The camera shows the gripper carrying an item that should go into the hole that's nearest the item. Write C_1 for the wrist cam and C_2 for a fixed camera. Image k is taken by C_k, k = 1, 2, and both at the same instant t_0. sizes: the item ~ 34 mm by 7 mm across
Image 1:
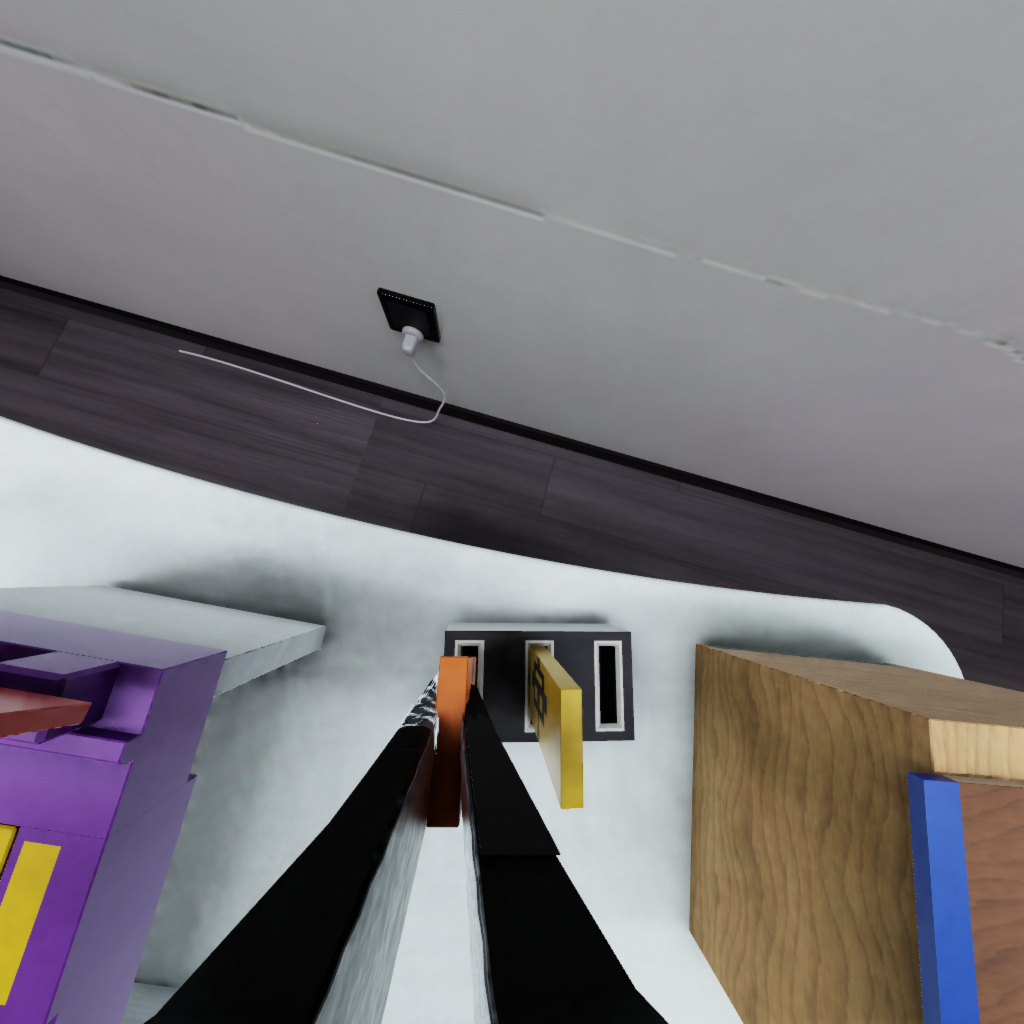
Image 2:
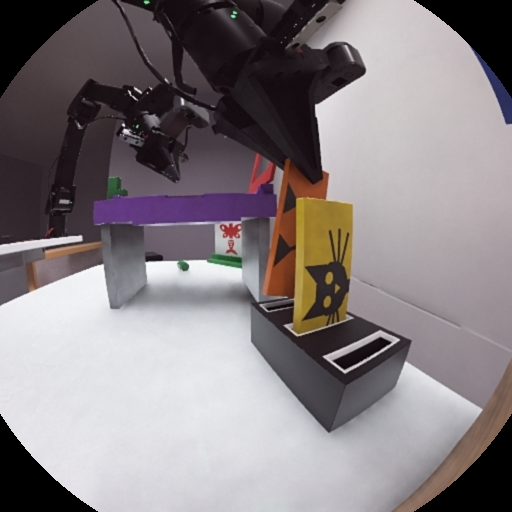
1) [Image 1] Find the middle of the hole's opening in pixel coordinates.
[468, 685]

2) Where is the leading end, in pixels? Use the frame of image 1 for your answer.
[466, 696]

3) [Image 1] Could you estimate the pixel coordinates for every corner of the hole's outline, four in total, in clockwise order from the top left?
[458, 643], [480, 644], [478, 728], [455, 729]

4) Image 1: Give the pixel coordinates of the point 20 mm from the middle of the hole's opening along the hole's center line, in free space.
[466, 699]

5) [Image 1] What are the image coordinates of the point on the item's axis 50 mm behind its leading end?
[459, 711]

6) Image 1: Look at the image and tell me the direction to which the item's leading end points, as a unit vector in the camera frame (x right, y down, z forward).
[-0.07, 0.36, 0.93]

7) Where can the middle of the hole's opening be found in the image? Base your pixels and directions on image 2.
[290, 303]

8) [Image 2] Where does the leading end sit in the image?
[286, 295]

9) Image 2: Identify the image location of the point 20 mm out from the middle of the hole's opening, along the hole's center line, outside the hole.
[291, 275]

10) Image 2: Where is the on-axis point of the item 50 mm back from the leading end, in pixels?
[300, 223]

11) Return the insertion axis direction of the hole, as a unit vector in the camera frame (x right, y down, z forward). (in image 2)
[0.00, 0.99, 0.14]

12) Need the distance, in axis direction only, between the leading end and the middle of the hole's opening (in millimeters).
6.1 mm

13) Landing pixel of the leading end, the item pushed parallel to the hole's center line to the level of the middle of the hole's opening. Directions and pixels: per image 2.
[286, 303]

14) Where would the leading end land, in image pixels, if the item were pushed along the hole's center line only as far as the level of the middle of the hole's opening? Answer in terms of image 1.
[467, 692]

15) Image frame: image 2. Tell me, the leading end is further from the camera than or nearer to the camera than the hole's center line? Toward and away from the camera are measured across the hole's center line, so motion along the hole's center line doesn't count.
Nearer

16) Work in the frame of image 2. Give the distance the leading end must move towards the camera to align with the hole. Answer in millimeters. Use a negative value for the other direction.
-1.3

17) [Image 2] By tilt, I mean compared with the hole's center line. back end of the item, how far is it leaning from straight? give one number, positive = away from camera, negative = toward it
+7°

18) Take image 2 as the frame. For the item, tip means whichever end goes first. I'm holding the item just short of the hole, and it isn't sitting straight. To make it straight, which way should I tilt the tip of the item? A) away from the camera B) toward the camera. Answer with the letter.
A

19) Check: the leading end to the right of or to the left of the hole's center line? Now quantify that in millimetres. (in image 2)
Left, 2.8 mm

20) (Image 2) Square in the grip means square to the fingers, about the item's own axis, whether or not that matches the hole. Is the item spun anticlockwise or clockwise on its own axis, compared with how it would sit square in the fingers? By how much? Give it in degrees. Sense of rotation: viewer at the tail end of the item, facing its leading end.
Clockwise, 1 deg

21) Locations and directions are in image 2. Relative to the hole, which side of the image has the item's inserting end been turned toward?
Left

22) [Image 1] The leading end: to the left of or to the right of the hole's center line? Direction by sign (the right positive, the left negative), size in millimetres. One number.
-0.1

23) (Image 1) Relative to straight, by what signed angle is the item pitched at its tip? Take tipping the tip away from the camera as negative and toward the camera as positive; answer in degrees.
-11°

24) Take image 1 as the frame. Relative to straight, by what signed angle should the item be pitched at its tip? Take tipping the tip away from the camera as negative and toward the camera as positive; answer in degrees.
+11°
